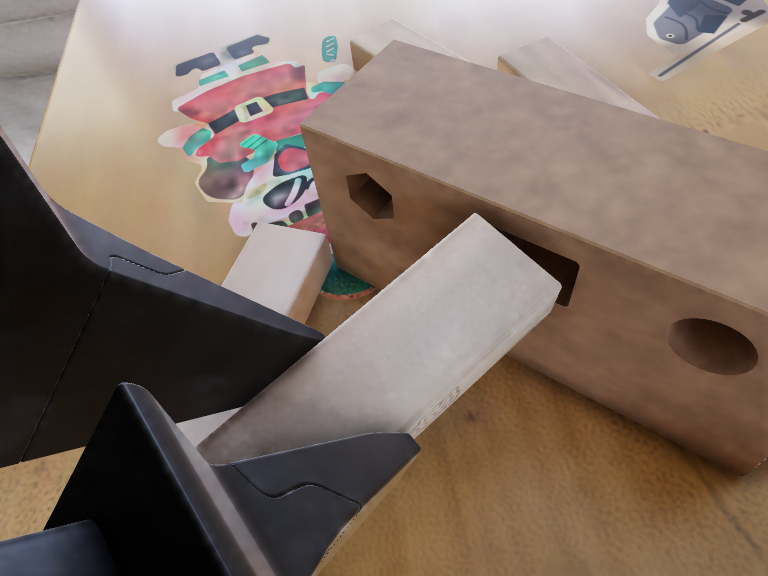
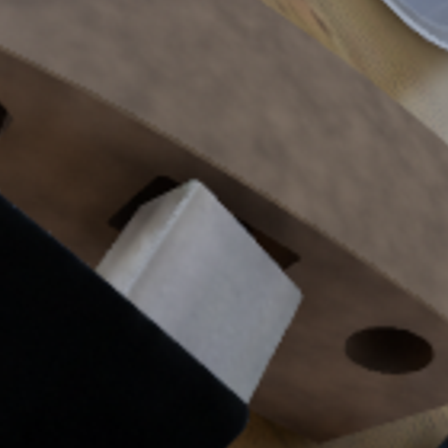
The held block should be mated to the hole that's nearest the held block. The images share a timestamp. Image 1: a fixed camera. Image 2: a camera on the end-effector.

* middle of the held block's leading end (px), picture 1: (513, 262)
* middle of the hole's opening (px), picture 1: (518, 262)
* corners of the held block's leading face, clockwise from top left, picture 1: (474, 210), (563, 284), (550, 313), (471, 243)
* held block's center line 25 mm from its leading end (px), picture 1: (429, 336)
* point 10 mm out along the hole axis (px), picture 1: (497, 292)
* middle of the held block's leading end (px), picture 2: (221, 249)
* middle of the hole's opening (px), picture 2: (203, 239)
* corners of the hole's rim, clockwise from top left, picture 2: (104, 223), (160, 172), (303, 258), (239, 295)
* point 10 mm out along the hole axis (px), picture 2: (193, 291)
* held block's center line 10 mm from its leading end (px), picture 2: (192, 297)
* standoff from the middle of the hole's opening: 0.44 cm
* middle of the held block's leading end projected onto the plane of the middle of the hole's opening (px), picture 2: (226, 227)
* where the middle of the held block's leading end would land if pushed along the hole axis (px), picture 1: (522, 249)
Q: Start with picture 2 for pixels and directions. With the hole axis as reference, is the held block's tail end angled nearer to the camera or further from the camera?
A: nearer
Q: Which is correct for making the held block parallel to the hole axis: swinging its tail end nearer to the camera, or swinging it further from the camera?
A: further
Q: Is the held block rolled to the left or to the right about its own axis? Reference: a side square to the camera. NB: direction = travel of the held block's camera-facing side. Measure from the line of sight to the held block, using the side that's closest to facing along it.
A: right
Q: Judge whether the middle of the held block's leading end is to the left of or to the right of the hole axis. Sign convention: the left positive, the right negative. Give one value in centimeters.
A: -0.30
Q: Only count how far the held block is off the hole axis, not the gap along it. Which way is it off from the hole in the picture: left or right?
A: Right
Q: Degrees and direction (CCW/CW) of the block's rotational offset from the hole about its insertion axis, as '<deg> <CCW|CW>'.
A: 8 CW
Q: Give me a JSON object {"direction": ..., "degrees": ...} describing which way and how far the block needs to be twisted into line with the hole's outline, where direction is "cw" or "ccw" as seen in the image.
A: {"direction": "ccw", "degrees": 8}
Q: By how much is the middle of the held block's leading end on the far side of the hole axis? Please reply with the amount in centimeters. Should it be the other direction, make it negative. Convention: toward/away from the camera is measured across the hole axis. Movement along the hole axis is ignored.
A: -0.42
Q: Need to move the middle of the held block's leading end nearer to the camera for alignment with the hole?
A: no
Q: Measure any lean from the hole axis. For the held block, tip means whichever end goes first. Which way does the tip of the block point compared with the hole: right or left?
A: Right
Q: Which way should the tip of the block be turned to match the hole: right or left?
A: Left
